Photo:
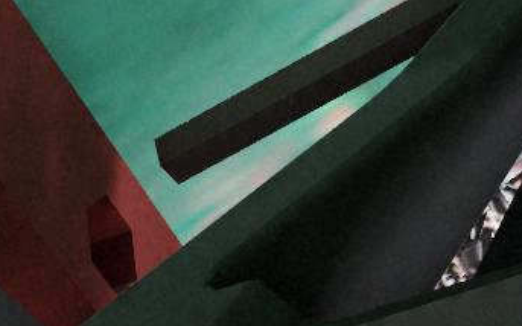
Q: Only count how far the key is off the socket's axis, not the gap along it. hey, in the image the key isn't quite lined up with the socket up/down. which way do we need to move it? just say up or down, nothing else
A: down
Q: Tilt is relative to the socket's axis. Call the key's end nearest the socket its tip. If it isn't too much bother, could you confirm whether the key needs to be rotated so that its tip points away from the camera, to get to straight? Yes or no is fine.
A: No
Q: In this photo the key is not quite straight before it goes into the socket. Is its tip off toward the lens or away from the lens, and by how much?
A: Away from the lens, 6°
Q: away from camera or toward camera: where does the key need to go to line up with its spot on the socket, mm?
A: toward camera, 2.1 mm
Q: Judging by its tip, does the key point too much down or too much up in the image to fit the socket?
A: down
